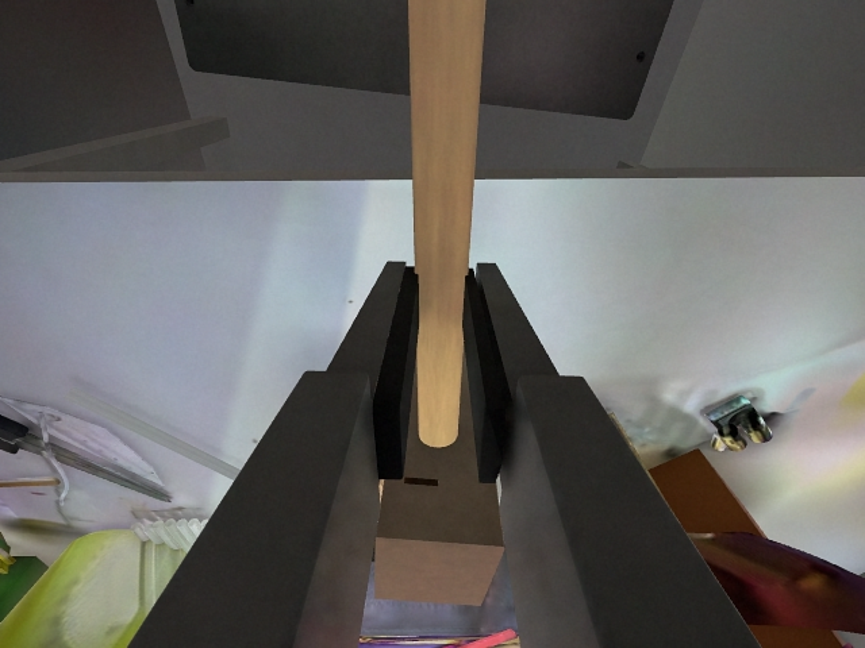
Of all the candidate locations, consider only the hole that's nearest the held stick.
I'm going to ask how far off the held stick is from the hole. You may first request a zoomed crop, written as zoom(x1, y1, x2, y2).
zoom(330, 320, 550, 540)
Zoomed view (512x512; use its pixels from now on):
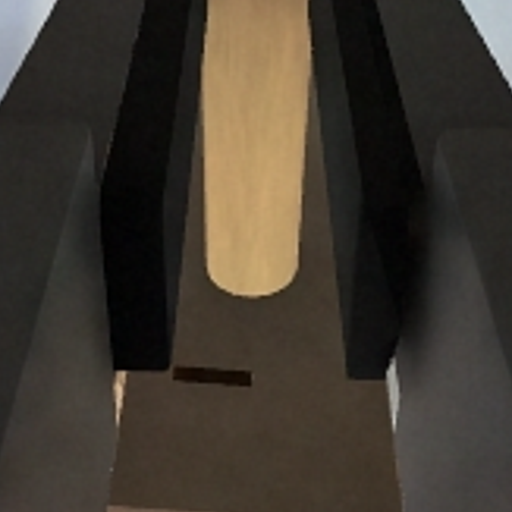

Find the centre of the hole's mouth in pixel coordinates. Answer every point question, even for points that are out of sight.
(212, 376)

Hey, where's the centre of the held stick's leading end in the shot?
(251, 292)

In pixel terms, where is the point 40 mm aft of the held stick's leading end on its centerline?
(256, 26)

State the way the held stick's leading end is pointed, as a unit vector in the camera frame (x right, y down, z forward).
[-0.01, 0.83, 0.56]

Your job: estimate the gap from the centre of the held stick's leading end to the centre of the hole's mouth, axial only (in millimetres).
26.1 mm

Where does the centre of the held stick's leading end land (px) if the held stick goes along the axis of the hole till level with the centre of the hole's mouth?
(232, 410)

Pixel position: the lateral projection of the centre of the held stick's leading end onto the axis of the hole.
(228, 257)

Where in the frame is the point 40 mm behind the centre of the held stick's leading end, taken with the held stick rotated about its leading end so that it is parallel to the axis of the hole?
(292, 29)

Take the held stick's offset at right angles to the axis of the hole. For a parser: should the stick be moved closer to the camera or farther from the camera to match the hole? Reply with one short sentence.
It should be moved farther from the camera.

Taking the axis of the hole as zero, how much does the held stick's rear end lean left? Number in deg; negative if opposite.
5

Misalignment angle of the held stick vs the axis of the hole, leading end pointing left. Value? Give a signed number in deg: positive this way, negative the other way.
-5

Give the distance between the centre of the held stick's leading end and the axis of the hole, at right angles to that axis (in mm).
5.9 mm
